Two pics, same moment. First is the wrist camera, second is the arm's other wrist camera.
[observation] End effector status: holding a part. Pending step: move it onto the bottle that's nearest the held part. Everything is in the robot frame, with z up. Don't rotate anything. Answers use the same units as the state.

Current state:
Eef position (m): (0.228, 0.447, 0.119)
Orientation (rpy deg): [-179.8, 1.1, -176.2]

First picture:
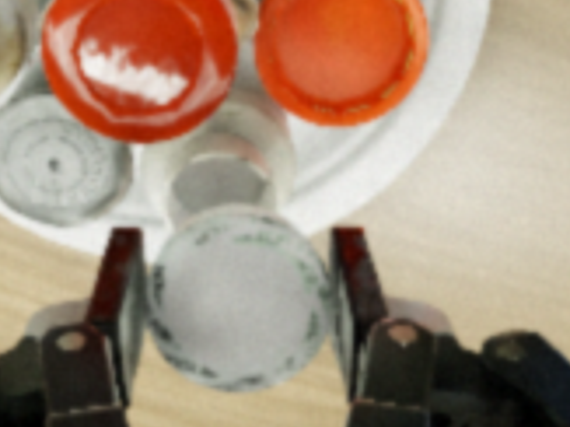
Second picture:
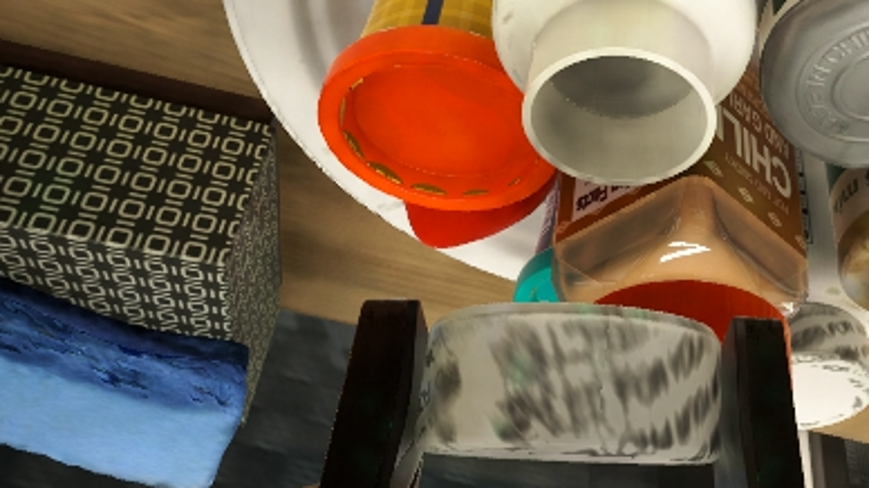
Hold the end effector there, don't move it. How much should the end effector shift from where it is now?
(0.000, 0.000, 0.000)
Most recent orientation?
[-179.8, 1.1, -176.2]
